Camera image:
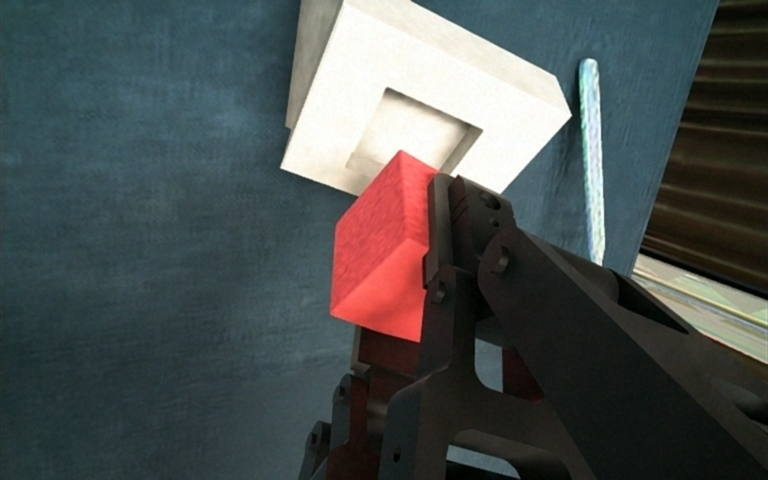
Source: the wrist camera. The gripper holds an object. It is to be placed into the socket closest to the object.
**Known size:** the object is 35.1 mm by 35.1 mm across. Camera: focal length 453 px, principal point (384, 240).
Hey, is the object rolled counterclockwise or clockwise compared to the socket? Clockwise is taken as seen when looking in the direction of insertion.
clockwise
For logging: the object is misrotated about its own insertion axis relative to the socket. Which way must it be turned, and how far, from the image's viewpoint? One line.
counterclockwise 9.8 degrees
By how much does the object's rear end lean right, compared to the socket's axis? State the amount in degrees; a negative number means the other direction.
+3.6
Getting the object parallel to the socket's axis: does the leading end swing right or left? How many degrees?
3.6 degrees right
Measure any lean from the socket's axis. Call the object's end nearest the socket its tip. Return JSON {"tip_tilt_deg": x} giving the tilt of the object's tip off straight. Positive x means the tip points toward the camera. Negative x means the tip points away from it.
{"tip_tilt_deg": -2.4}
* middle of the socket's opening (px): (411, 149)
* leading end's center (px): (411, 212)
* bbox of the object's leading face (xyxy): [335, 147, 491, 263]
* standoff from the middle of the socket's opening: 32 mm
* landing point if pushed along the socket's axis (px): (411, 148)
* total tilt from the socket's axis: 4.4 degrees
